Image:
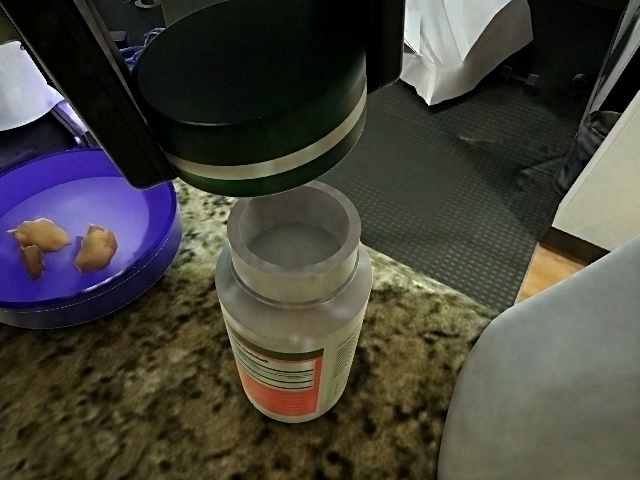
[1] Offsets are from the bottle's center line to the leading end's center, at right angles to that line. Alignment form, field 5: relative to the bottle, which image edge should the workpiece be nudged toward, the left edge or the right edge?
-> Right edge
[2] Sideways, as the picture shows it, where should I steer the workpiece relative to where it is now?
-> Further right
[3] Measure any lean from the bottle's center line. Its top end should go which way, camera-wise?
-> Away from the camera.
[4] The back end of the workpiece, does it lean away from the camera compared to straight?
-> No
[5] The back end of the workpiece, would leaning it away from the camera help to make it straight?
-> Yes
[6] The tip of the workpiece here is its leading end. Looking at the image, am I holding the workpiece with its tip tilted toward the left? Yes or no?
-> No
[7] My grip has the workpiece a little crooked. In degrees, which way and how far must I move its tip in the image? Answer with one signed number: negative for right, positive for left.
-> 9.8°
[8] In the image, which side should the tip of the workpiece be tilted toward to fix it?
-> Left
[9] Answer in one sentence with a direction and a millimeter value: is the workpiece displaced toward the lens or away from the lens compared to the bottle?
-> It is displaced 8.4 mm toward the lens.
